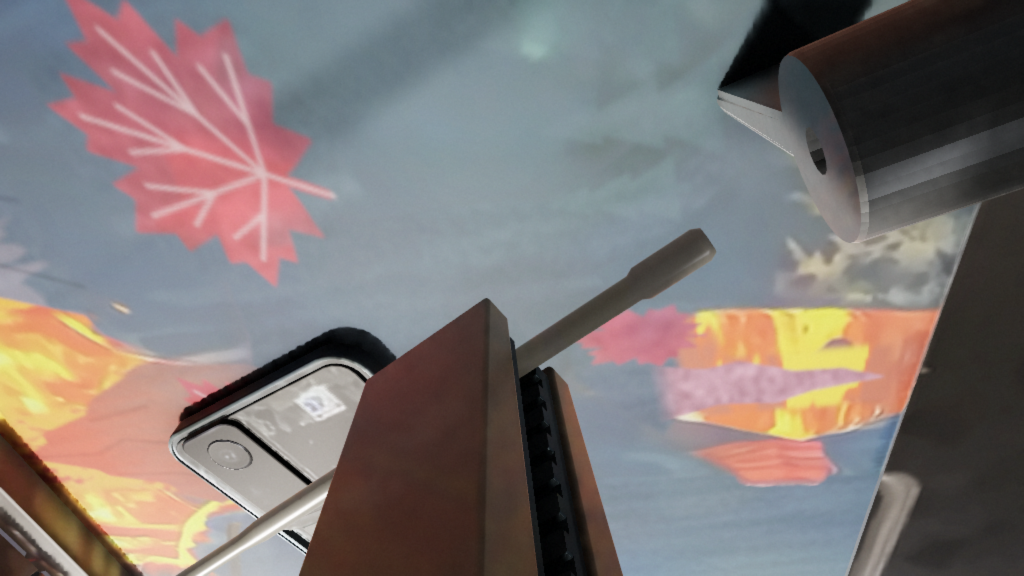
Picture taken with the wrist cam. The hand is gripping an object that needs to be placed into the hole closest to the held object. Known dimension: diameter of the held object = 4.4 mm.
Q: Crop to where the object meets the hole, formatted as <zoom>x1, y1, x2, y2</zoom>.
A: <zoom>470, 30, 990, 550</zoom>
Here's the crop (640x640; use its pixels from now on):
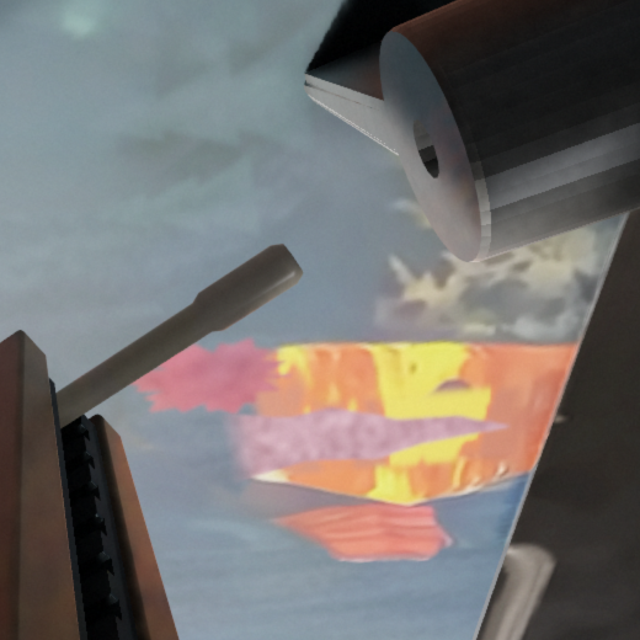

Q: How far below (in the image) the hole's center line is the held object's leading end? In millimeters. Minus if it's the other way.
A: 4.9

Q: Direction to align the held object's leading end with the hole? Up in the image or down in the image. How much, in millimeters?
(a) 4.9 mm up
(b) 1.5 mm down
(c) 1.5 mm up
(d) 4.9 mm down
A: a

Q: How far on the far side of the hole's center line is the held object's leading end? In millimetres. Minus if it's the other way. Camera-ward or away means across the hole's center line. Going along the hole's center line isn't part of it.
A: 5.7

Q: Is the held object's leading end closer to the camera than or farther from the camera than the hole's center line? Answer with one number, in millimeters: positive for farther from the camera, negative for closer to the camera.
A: 5.7

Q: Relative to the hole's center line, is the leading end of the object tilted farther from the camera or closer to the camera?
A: Farther

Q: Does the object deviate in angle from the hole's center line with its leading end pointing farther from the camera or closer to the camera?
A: Farther

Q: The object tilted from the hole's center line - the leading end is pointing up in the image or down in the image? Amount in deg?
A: Up, 14°
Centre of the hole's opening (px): [425, 149]
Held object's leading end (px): [292, 258]
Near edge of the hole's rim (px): [433, 144]
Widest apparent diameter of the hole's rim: 61 px
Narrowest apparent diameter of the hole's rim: 16 px
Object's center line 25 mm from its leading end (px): [77, 398]
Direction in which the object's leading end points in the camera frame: [0.80, -0.55, -0.24]
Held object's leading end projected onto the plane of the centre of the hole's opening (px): [429, 209]
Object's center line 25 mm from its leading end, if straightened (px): [52, 343]
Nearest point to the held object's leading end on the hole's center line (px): [276, 205]
